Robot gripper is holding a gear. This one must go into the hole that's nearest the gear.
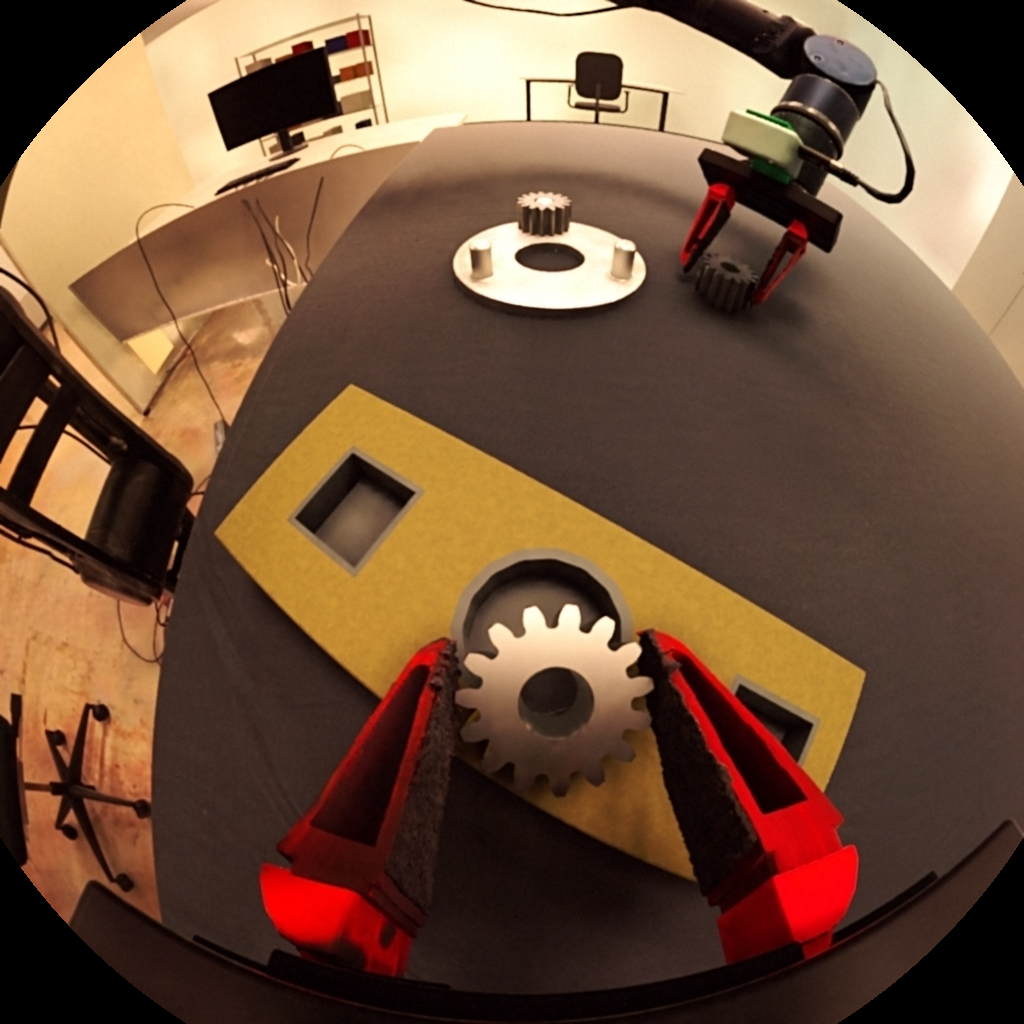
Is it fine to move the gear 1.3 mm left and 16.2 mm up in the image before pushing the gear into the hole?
Not yet. Swing the gear's back end 9° up in the image, pivoting on its lower end. Then make that move, and guide it straight in.

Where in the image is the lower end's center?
(549, 689)

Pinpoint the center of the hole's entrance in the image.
(542, 633)

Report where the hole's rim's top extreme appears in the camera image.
(540, 558)

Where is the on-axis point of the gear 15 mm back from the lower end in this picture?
(553, 697)

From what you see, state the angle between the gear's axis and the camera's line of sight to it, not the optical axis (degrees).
7

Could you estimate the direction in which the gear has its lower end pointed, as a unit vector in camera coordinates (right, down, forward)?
[0.03, 0.31, 0.95]

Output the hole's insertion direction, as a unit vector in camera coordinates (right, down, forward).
[0.03, 0.46, 0.89]

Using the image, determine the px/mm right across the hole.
3.6

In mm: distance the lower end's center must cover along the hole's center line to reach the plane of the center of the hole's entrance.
Unclear when looking along the axis: roughly 0 to 13 mm. A look from the side would help.

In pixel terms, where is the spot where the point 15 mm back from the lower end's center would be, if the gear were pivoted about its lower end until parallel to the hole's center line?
(552, 686)

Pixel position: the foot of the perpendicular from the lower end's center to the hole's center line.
(543, 630)

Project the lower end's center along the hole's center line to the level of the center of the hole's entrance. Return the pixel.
(548, 690)
